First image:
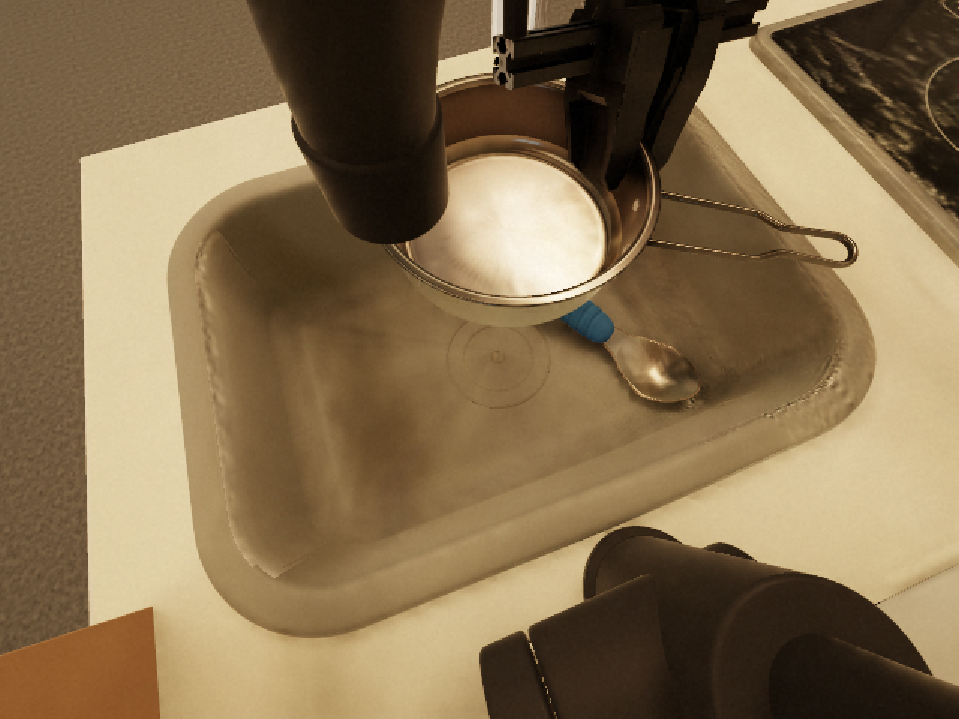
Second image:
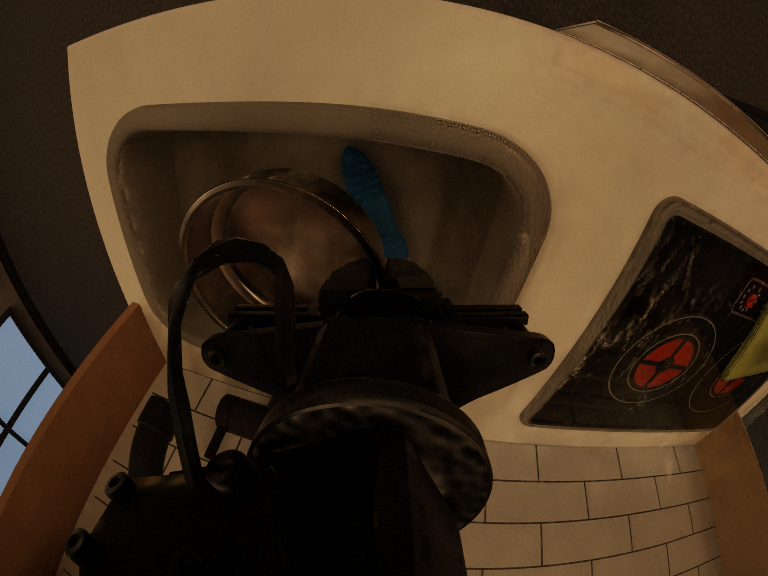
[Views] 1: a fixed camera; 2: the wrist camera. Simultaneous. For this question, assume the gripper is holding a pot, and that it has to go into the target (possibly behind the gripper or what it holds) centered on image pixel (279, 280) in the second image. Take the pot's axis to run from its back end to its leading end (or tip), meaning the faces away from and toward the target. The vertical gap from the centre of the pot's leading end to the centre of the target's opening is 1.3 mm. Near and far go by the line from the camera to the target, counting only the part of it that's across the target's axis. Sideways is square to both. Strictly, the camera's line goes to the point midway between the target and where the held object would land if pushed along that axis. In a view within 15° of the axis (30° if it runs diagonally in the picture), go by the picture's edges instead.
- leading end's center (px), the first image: [505, 230]
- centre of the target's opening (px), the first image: [500, 284]
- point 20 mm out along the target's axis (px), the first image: [503, 252]
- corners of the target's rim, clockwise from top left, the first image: [179, 214], [651, 73], [891, 369], [240, 648]
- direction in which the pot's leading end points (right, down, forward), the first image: [-0.01, 0.34, 0.94]
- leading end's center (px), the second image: [295, 252]
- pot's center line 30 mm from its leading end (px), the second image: [271, 291]
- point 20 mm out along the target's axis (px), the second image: [264, 304]
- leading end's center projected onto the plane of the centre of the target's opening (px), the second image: [296, 250]
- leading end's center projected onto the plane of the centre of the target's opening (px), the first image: [505, 233]
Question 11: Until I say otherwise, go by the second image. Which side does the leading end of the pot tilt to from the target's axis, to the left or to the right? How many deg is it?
left, 1°
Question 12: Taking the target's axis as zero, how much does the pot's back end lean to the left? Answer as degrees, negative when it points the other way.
-1
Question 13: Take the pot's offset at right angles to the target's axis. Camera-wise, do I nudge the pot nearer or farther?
farther
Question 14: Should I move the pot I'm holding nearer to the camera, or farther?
I should move it farther.
